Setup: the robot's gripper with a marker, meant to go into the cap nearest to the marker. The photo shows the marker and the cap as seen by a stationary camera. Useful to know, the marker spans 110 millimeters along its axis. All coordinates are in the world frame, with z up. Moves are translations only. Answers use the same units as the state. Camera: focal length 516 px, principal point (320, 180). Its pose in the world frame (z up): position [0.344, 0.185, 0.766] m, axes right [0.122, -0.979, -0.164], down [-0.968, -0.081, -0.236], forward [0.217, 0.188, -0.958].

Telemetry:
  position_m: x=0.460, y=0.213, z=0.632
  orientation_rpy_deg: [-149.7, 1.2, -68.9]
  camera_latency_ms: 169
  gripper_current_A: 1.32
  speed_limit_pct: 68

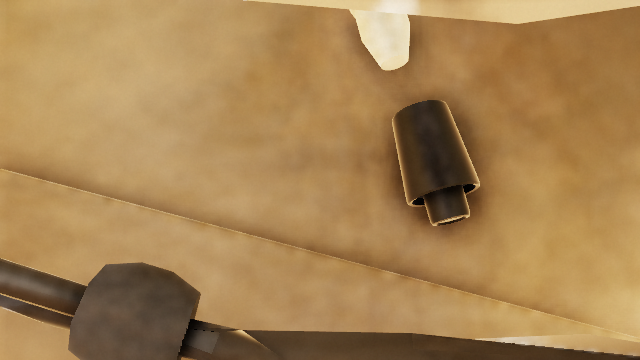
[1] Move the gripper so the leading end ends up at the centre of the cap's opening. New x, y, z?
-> x=0.444, y=0.205, z=0.634
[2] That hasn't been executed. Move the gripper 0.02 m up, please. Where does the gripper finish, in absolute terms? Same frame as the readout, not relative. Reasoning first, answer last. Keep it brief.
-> Now at x=0.460, y=0.213, z=0.632
Move by x=0.000, y=0.000, z=0.020
x: 0.460 + 0.000 = 0.460
y: 0.213 + 0.000 = 0.213
z: 0.632 + 0.020 = 0.652
=> x=0.460, y=0.213, z=0.652
